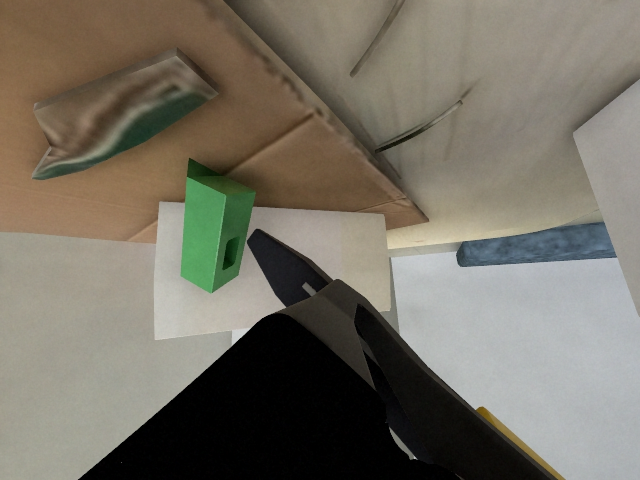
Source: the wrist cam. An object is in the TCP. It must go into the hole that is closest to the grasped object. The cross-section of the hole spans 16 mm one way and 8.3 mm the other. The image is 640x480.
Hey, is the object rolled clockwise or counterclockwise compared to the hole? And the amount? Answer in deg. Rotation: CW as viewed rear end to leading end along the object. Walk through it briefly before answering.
Across its leading end, its midline runs from (246, 242) to (257, 227)
Matched to the hole, that would run from (248, 242) to (255, 227)
So it's rolled about 16° clockwise
Answer: 16° clockwise

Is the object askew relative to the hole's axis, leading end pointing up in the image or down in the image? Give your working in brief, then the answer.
Leading end at (252, 234)
50 mm back along its center line: (337, 322)
If it were straight, that would be at (359, 287)
The difference has a component of 40.1 px down in the image
At about 2.7 px/mm, that's 40.1 / 2.7 = 14.9 mm
Its rear end leans asin(14.9 / 50) = 17° that way, so its leading end points up in the image
Answer: up

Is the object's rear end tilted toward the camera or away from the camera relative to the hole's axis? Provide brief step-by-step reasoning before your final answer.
If it were straight, the object would be seen about 63° from end-on
It's seen about 61° from end-on
Its rear end leans 63 - 61 = 2° toward the camera, so its leading end points away from the camera
Answer: toward

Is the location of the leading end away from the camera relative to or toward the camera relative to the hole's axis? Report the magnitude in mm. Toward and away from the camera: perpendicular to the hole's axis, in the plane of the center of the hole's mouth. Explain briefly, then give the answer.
Leading end at (252, 234), hole at (231, 253)
Gap along the axis ≈ 6.6 mm
Pushed straight in, it lands at (239, 228)
Its miss has a component of 5.6 px toward the camera
Scale that way ≈ 1.2 px/mm
Offset = 5.6 / 1.2 = 4.7 mm
Answer: 4.7 mm toward

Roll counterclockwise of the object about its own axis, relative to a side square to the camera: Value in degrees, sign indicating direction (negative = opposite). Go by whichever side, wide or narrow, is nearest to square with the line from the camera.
24

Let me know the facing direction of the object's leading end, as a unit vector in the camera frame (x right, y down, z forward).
[-0.72, -0.65, 0.26]

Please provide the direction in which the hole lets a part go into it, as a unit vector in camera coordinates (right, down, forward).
[-0.89, -0.42, 0.17]

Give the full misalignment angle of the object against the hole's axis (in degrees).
17
